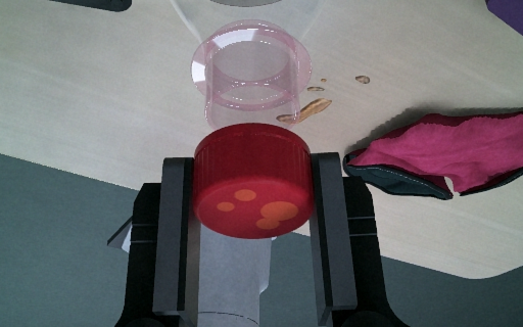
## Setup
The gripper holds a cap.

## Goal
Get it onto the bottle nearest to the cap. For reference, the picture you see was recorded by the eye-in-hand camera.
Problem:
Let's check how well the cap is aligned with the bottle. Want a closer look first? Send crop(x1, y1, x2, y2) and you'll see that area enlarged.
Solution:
crop(140, 0, 360, 220)
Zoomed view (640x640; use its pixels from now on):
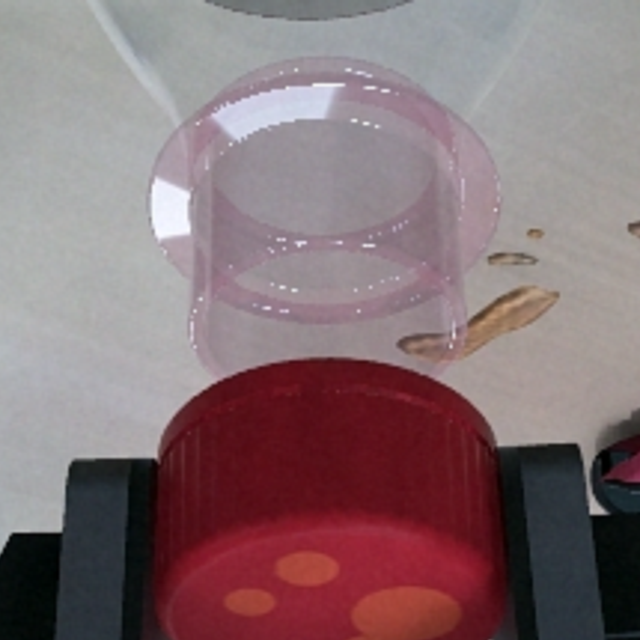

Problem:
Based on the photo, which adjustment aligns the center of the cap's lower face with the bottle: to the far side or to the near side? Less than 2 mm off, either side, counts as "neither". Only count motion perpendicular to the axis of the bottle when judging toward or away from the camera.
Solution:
near side

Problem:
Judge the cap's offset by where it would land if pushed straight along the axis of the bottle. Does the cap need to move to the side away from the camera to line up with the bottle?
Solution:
No

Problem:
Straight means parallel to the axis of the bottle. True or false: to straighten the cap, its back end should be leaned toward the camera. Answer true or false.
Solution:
false

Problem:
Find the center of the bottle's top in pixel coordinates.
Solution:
(328, 335)

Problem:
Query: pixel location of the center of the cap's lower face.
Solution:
(328, 463)

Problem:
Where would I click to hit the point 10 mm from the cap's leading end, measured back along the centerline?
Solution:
(329, 561)

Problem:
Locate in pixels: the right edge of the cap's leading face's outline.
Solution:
(498, 462)

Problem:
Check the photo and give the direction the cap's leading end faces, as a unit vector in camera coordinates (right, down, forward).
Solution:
[-0.01, -0.82, 0.57]

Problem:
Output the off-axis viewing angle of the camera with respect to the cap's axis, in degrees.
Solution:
54

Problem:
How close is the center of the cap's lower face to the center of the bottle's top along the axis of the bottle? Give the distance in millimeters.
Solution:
11.4 mm

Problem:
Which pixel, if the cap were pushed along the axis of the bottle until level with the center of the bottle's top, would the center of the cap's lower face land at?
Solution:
(327, 358)
